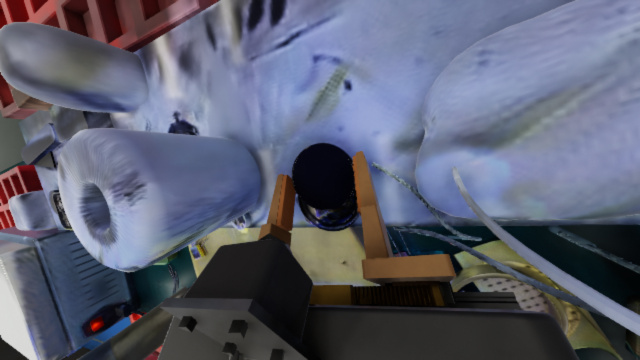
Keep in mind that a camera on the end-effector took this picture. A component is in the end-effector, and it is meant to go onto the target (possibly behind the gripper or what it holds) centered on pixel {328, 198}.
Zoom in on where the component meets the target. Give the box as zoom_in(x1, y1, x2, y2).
zoom_in(210, 70, 430, 290)
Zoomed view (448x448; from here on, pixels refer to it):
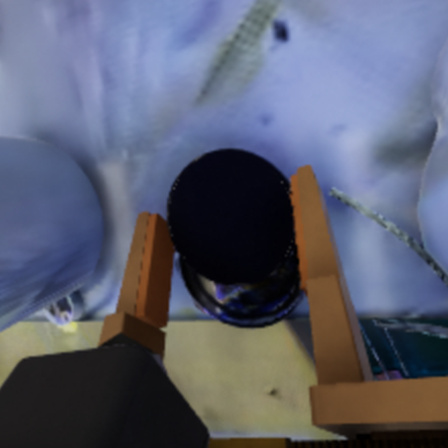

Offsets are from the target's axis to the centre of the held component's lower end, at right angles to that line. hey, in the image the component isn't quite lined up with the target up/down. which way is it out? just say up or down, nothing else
up

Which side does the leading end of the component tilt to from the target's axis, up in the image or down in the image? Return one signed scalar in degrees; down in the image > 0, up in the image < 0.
-1.4

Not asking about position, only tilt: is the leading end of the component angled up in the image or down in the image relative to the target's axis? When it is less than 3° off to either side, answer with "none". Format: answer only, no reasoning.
none
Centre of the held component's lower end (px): (231, 218)
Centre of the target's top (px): (241, 262)
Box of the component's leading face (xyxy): [169, 148, 301, 284]
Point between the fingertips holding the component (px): (225, 205)
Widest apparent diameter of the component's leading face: 138 px
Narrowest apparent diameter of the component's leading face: 129 px
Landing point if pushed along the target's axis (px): (238, 214)
